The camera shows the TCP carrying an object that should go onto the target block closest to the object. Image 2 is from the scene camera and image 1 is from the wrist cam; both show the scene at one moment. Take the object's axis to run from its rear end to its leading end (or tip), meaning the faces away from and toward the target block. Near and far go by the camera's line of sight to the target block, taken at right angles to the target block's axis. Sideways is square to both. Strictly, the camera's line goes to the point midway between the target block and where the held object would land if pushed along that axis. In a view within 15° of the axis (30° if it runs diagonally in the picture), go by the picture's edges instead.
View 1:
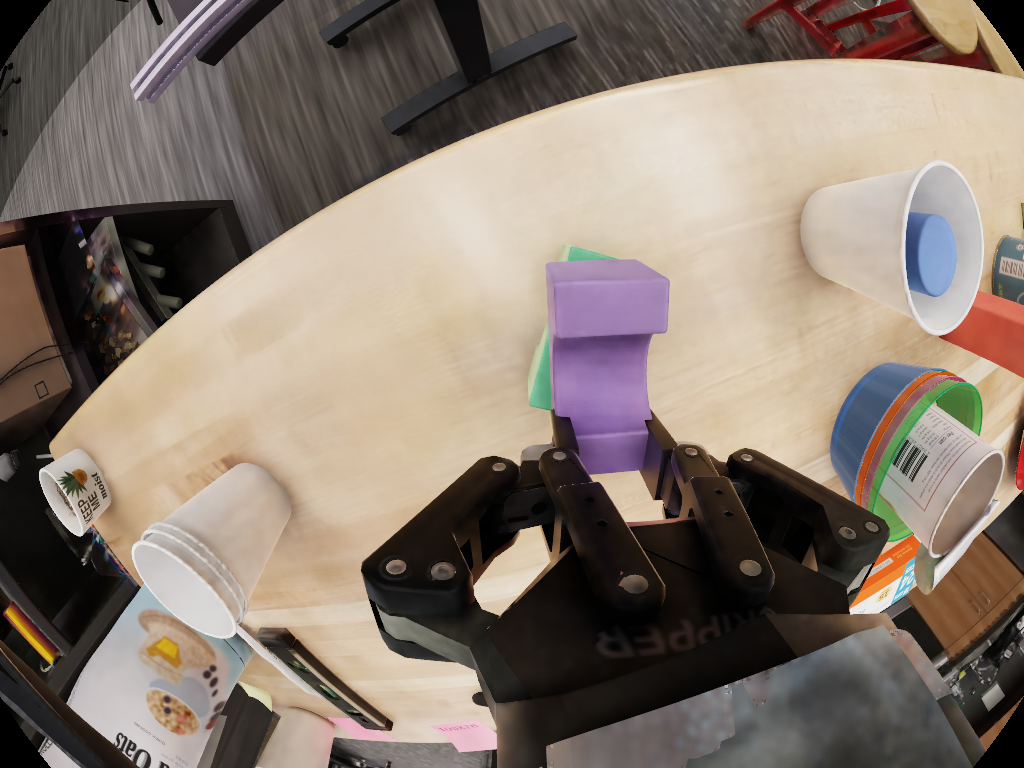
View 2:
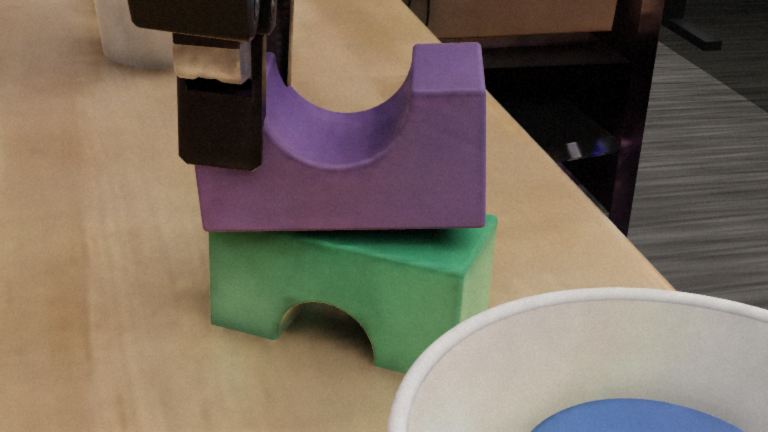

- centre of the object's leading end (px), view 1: (593, 347)
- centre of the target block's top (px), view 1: (589, 339)
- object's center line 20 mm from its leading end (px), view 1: (601, 366)
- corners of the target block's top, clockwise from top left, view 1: (571, 245), (653, 269), (603, 423), (527, 406)
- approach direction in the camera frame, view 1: [0.03, -0.36, 0.93]
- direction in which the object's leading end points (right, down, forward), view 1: [0.01, -0.44, 0.90]
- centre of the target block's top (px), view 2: (355, 214)
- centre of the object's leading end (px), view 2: (348, 199)
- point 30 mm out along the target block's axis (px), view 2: (359, 115)
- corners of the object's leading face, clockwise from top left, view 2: (226, 172), (481, 168), (485, 229), (202, 233)
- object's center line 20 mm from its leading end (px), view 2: (344, 133)
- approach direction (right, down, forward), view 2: [-0.05, 0.89, 0.46]
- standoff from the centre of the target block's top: 5 mm
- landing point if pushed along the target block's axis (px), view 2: (347, 215)
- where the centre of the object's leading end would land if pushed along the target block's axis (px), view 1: (591, 344)

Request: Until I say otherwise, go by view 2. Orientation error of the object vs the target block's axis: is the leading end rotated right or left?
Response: right

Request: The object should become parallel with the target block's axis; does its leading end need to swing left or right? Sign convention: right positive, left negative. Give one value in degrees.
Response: -5

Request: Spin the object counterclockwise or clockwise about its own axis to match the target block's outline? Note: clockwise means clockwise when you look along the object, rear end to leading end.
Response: clockwise

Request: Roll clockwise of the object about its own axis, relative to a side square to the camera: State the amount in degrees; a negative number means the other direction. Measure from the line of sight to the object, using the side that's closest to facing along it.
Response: 6

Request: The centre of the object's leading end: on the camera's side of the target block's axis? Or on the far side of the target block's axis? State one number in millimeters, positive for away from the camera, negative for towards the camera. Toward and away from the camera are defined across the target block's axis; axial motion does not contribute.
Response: -1

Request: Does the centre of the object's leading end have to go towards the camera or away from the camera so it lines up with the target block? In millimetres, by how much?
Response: 1 mm away

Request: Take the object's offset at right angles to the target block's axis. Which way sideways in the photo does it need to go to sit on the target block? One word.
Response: right
